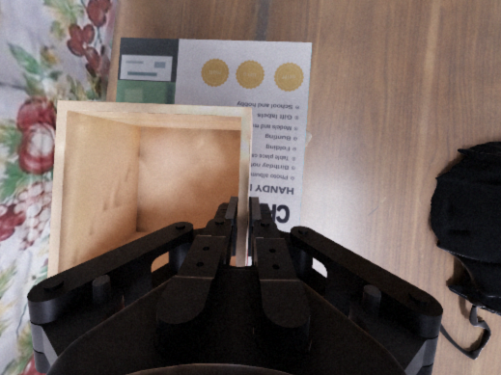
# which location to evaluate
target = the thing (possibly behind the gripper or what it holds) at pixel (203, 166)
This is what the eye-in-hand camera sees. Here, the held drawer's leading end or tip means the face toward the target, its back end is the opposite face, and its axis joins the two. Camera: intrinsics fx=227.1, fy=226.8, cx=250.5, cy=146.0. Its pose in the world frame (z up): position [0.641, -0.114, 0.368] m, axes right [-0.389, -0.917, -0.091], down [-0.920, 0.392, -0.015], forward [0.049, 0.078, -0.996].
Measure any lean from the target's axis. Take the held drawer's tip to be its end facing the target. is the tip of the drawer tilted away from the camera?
yes

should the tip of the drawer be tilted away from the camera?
no

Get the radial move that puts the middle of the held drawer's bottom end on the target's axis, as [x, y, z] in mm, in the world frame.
[13.5, -8.7, 0.0]

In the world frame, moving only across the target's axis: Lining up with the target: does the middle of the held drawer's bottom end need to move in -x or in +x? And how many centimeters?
+x, 1.35 cm
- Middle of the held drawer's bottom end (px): [191, 185]
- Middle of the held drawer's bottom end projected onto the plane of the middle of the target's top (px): [200, 181]
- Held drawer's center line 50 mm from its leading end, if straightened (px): [168, 195]

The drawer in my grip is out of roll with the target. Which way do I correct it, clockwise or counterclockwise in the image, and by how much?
Clockwise, by 2°.

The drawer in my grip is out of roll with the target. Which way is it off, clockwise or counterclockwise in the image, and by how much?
Counterclockwise, by 2°.

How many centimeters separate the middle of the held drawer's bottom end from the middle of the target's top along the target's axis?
Unclear from this far: about 0.50 to 3.10 cm. A closer look would help.
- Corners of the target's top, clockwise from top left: [120, 36], [312, 41], [294, 309], [101, 283]
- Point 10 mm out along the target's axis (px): [200, 167]
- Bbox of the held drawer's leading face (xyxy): [129, 120, 253, 251]
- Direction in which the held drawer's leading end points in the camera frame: [0.01, 0.02, 1.00]

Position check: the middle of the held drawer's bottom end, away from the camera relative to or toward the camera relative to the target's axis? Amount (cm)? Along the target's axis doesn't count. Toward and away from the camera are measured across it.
Away, 0.78 cm
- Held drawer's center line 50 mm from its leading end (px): [173, 195]

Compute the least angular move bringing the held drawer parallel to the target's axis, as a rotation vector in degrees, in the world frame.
[-4, 1, 0]
